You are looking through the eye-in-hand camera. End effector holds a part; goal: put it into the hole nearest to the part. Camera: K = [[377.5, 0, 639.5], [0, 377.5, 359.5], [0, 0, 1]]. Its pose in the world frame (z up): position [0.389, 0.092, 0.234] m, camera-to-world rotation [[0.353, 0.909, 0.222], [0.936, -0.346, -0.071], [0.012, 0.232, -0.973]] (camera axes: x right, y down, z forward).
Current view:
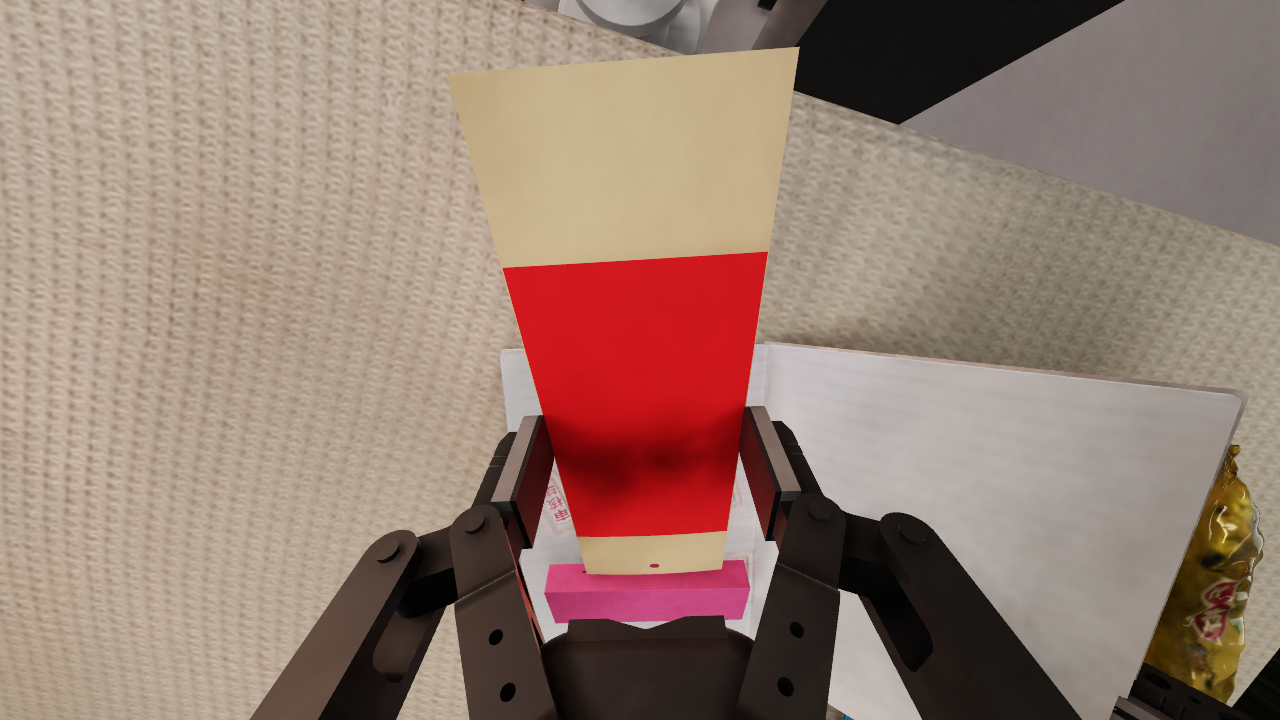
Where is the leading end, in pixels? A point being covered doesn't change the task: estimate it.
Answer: [654, 572]
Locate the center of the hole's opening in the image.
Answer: [649, 571]
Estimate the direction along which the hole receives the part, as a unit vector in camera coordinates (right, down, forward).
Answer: [0.03, 0.82, 0.57]
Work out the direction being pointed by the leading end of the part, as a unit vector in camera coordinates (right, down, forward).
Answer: [0.05, 0.81, 0.58]
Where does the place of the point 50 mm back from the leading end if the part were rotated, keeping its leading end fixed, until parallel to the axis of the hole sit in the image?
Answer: [652, 515]
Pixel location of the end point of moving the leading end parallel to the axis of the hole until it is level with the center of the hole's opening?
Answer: [654, 575]
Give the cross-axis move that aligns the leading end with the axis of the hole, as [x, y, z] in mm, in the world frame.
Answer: [-1.4, -2.2, -1.7]
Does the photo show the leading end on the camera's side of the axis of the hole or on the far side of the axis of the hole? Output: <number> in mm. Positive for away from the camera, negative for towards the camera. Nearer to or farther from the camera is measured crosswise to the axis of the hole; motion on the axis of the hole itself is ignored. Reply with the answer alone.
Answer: -1.8
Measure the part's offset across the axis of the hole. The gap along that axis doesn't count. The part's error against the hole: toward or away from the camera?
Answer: Toward
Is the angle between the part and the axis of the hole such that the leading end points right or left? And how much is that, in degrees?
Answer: right, 1.0°
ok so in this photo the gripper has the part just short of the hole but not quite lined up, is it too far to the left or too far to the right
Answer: too far to the right
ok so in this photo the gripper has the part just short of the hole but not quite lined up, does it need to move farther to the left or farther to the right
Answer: farther to the left
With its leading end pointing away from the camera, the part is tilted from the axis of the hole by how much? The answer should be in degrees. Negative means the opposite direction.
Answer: +0.8
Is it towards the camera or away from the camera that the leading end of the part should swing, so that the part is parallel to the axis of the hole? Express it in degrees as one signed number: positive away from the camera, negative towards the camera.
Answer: -0.8
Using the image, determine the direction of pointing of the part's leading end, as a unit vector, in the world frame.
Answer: [0.89, -0.27, -0.37]
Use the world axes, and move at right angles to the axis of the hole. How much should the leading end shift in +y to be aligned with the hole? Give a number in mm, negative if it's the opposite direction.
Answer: -2.2
